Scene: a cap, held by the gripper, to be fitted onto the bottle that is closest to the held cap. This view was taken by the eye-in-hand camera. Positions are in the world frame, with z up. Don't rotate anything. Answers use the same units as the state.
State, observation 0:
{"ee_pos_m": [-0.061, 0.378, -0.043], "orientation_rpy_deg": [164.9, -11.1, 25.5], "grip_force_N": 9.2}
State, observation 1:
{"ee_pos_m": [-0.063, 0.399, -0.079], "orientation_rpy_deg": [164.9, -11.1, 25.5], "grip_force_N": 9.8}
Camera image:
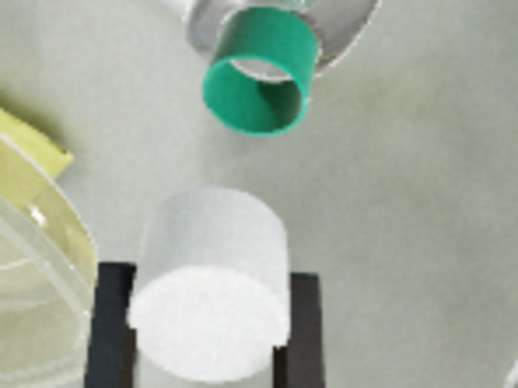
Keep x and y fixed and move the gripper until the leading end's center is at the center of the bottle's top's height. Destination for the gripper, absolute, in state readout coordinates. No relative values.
[-0.063, 0.399, -0.110]

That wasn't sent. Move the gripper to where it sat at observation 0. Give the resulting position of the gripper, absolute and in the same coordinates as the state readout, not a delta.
[-0.061, 0.378, -0.043]
